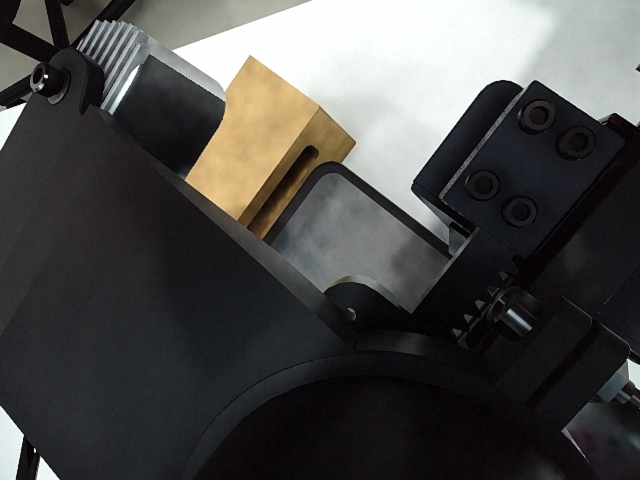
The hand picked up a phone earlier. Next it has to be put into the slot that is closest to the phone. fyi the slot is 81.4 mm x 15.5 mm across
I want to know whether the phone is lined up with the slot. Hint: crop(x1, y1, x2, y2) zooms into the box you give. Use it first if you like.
crop(170, 110, 460, 400)
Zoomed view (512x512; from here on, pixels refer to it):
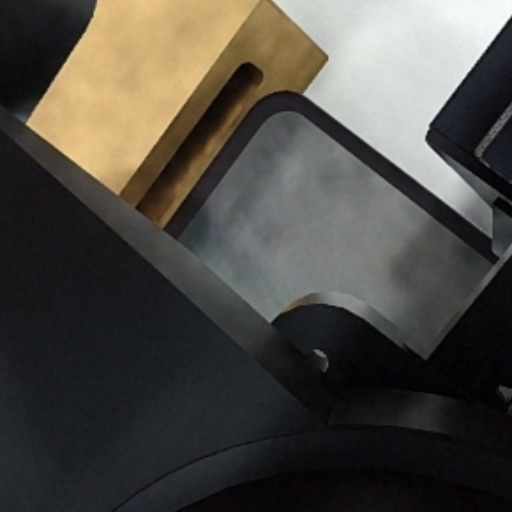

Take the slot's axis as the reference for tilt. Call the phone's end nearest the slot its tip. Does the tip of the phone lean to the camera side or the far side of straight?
It leans to the far side, by 8.7°.

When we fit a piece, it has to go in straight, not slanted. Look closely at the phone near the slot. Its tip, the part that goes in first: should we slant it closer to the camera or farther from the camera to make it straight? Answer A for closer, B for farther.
A
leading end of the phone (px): (192, 198)
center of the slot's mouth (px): (162, 193)
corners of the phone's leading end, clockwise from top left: (259, 89), (276, 101), (132, 297), (110, 293)
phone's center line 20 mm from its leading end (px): (242, 245)
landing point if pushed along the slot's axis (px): (173, 180)
